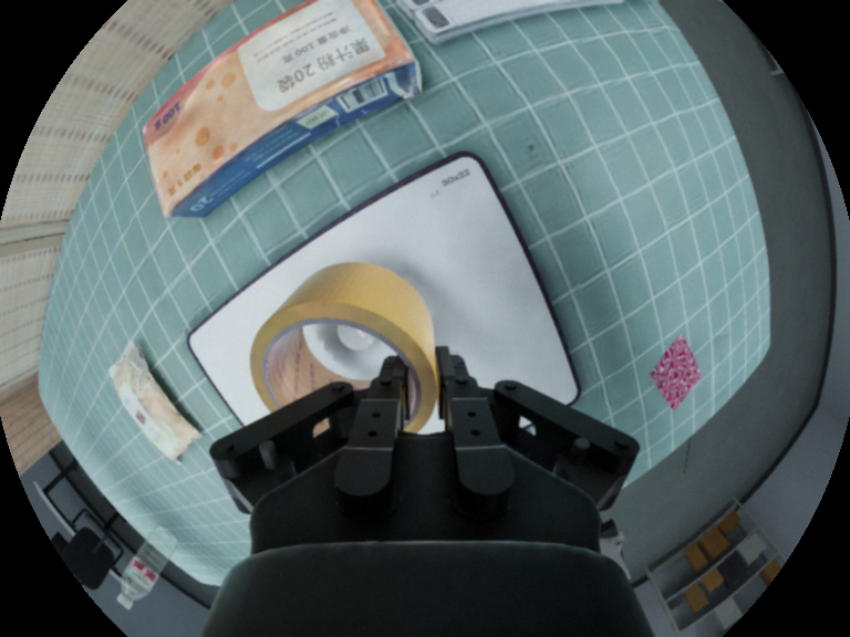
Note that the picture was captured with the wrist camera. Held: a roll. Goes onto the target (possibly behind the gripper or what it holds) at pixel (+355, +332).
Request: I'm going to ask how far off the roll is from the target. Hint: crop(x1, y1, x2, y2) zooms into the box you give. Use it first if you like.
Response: crop(260, 250, 460, 450)
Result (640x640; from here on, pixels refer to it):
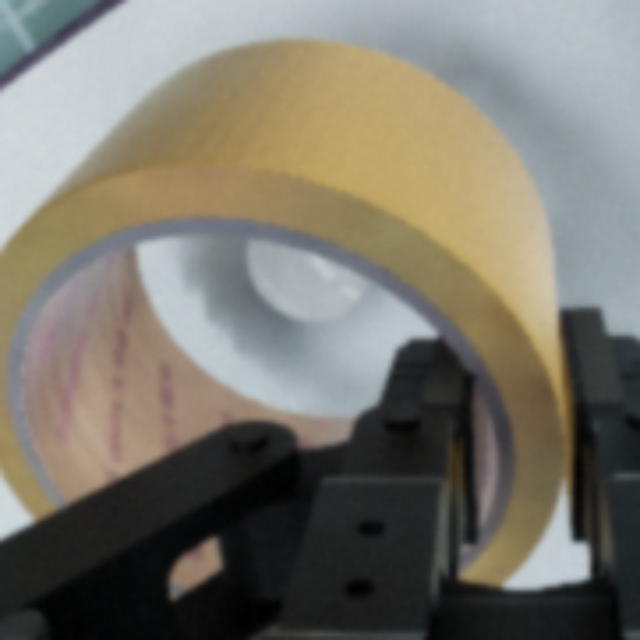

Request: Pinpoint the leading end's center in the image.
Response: (313, 269)

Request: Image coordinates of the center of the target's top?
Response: (306, 264)

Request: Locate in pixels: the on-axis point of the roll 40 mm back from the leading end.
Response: (270, 391)

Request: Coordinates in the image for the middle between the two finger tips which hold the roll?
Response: (523, 380)

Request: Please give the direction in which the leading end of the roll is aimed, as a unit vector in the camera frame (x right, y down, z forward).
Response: [-0.01, -0.45, 0.89]

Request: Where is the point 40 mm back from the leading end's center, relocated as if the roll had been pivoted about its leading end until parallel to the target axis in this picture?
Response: (262, 351)

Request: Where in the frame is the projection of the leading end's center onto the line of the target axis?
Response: (286, 293)

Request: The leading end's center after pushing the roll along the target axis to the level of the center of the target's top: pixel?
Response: (331, 241)

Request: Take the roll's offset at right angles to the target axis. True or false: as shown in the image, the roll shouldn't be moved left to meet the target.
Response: False

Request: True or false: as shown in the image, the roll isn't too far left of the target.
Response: True

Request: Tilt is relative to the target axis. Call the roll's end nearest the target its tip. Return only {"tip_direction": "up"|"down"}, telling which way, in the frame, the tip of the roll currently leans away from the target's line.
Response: {"tip_direction": "up"}

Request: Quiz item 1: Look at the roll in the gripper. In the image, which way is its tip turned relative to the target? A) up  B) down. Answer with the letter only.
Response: A

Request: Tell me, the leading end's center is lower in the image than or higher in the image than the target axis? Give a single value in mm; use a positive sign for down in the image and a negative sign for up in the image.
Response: -5.3
